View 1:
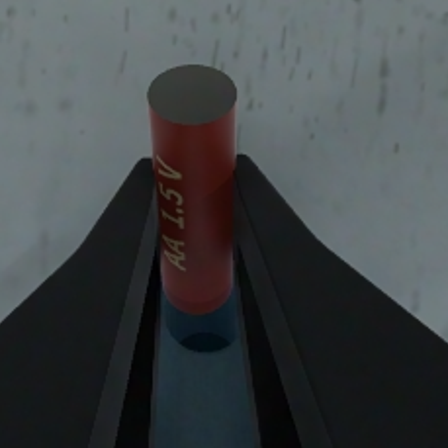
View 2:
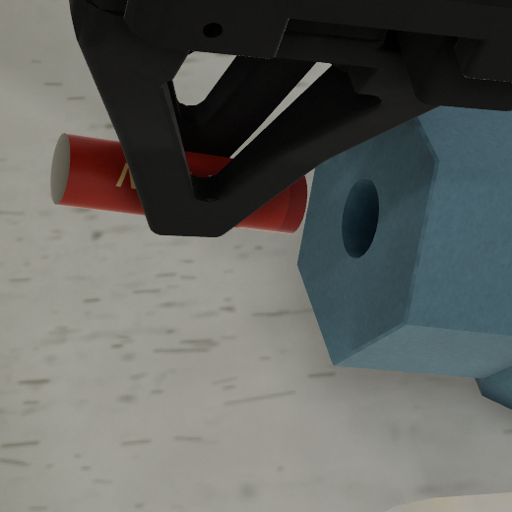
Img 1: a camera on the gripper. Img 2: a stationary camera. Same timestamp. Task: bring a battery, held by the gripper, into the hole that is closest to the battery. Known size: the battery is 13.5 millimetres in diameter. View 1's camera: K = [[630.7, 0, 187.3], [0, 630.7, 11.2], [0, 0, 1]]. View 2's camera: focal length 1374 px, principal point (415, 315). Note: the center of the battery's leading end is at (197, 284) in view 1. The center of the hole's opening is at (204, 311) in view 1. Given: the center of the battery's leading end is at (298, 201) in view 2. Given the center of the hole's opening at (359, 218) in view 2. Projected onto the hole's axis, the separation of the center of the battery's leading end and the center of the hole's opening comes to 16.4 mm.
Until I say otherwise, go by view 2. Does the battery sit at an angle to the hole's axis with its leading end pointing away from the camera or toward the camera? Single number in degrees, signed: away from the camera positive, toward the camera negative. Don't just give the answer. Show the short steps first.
Leading end at (298, 201)
30 mm back along its center line: (158, 182)
If it were straight, that would be at (158, 181)
The difference has a component of 0.2 px toward the camera
At about 1.59 px/mm, that's 0.2 / 1.59 = 0.1 mm
Its tail end leans asin(0.1 / 30) = 0° that way
Answer: 0
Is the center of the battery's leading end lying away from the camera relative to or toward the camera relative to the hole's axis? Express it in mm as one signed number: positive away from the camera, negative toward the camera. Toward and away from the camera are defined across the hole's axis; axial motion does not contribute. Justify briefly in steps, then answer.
View 2: leading end at (298, 201), hole at (359, 218)
View 1: leading end at (197, 284), hole at (204, 311)
Let g be the gap along the axis, d the offset away from view 2's camera, and s the offset downward in view 2
s ≈ -1.5 mm
In view 2 it looks 12.9 mm out along the axis: 0.9 g + 0.44 d = 12.9
In view 1 it looks -1.4 mm across the axis (right is positive): 0.64 d - 0.77 s = -1.4
Solving: g = 16.3 mm, d = -4.0 mm
Answer: -4.0
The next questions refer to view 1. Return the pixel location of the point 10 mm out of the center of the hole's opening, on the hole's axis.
(204, 284)
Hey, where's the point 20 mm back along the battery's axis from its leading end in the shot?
(195, 218)
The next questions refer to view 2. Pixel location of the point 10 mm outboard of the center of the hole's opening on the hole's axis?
(317, 211)
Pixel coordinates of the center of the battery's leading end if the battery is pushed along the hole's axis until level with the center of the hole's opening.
(369, 212)
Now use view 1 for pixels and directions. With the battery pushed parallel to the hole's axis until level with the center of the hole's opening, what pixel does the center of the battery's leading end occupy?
(198, 330)
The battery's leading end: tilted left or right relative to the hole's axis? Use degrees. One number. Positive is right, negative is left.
+1
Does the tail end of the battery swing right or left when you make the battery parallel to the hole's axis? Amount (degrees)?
1° right
